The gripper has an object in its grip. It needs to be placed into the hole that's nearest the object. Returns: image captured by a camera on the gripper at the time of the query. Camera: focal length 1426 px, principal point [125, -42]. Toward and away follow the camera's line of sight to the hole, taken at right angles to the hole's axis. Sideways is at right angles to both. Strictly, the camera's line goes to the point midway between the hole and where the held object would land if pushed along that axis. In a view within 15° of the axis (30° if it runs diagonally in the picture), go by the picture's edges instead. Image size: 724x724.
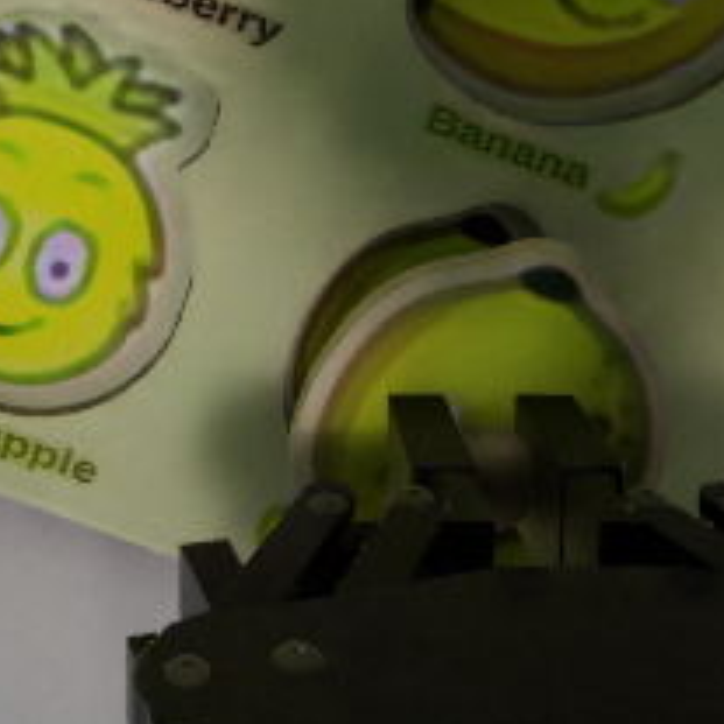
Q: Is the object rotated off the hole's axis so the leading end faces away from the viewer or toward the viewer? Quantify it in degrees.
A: toward, 3.9°
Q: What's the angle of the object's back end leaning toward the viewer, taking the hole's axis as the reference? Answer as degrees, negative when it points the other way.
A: -3.9
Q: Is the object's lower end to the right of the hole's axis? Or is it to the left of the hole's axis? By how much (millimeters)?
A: left, 0.1 mm
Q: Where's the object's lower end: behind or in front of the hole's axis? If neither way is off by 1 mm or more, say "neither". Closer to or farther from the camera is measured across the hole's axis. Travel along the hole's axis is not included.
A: in front
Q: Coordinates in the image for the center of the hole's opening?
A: [447, 382]
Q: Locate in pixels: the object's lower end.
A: [474, 434]
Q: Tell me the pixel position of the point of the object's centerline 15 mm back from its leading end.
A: [500, 496]
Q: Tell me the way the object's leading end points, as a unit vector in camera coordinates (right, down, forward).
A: [0.02, -0.19, 0.98]
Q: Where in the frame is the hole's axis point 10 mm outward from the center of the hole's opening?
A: [461, 408]
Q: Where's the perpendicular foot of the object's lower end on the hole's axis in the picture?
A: [495, 472]
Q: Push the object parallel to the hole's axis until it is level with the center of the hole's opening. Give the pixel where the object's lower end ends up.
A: [428, 349]
